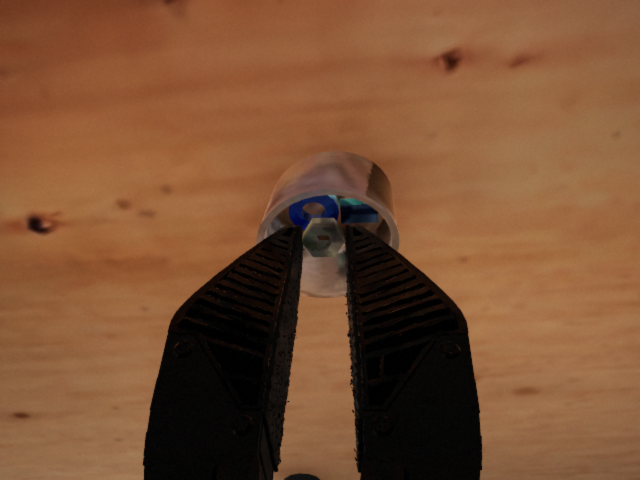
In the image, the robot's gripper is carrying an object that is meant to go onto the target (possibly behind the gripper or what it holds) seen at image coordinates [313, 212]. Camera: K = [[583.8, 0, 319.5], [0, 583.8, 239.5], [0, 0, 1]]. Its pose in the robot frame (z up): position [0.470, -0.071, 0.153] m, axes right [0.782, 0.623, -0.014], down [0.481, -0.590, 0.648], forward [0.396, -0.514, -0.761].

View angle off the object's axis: 35°
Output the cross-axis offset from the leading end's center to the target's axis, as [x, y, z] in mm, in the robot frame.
[-4.1, 0.0, 0.0]
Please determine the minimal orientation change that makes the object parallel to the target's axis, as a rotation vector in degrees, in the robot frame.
[3, 4, 0]
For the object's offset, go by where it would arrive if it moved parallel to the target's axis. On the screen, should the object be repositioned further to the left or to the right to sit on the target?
It should be repositioned further to the left.
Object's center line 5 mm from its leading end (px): (323, 242)
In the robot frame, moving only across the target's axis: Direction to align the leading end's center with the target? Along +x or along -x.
-x
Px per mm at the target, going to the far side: 2.5
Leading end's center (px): (323, 233)
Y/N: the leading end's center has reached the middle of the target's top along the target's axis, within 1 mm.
No
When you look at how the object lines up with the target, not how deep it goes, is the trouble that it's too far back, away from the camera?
Yes
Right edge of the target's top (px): (339, 213)
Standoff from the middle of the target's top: 7.0 mm
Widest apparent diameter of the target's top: 50 px
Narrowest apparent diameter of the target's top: 40 px
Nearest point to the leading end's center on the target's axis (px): (313, 226)
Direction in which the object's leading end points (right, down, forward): [0.04, -0.58, 0.81]
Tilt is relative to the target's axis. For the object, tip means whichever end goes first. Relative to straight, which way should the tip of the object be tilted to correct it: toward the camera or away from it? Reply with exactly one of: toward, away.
toward
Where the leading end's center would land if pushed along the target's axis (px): (323, 219)
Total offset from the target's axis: 4.1 mm
